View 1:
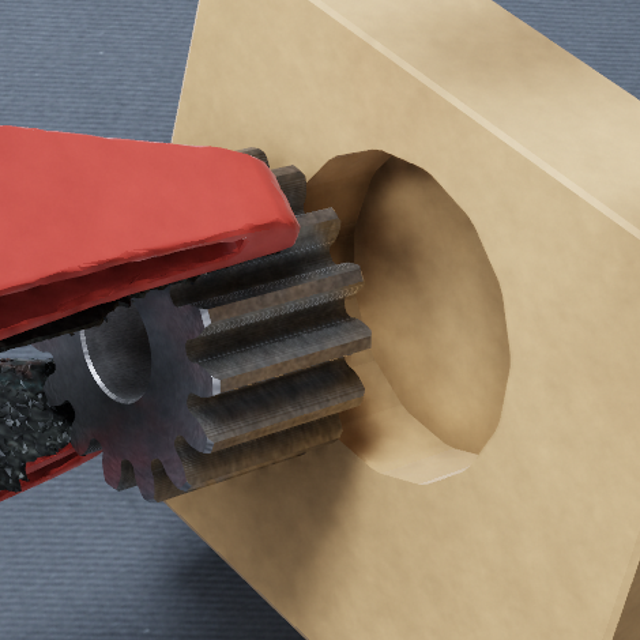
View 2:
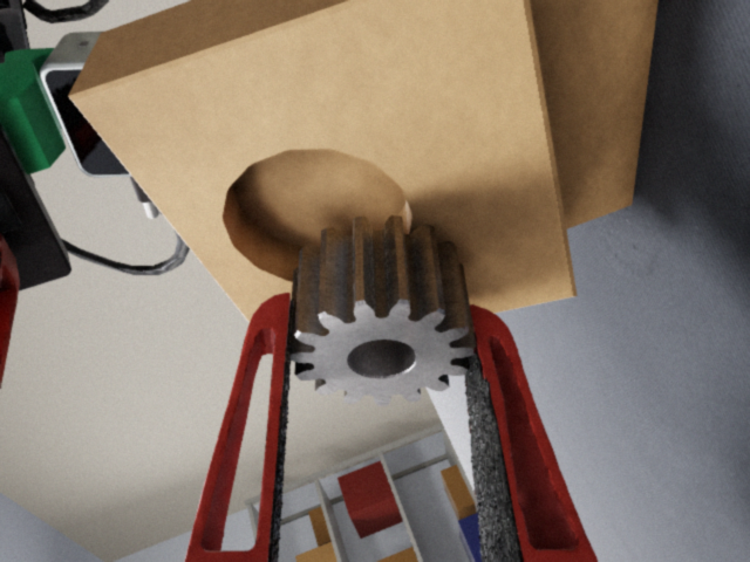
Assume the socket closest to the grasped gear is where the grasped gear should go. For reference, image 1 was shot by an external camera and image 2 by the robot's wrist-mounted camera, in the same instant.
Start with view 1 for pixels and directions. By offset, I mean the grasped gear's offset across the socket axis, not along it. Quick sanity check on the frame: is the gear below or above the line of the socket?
Above
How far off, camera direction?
19.7 mm too far from the camera.
